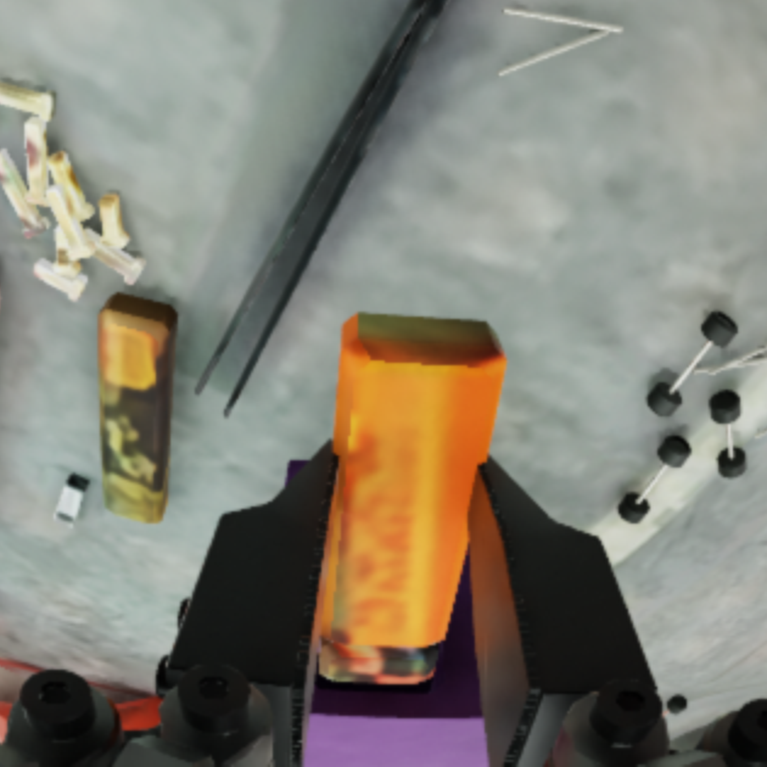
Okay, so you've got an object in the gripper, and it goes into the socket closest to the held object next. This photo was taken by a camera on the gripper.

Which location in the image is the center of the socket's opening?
[376, 662]

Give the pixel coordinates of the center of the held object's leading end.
[374, 668]

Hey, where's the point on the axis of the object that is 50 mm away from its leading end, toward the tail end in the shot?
[401, 498]

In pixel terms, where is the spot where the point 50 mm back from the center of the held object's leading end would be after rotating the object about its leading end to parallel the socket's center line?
[388, 522]

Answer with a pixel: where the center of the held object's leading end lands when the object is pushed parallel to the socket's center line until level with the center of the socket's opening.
[374, 671]

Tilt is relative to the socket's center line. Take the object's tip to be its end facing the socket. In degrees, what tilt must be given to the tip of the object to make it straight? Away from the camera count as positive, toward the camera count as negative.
+7°

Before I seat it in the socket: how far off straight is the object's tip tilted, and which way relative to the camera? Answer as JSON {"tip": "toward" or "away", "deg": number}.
{"tip": "toward", "deg": 7}

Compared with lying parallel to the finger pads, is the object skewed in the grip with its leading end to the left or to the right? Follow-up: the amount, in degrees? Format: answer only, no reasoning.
0°

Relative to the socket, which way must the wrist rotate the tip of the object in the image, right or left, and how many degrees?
Right, 2 degrees

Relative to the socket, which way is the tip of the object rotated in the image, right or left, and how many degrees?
Left, 2 degrees

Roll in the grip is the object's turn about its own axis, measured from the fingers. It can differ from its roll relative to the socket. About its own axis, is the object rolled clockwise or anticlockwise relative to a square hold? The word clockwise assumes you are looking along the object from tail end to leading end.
anticlockwise

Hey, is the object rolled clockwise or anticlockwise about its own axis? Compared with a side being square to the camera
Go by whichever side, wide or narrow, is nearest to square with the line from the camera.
anticlockwise

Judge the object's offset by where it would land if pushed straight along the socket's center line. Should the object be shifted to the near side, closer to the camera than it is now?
No

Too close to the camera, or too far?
Too close.

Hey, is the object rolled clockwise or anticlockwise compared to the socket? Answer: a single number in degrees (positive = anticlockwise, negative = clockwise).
2

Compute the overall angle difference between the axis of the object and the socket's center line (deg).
7°
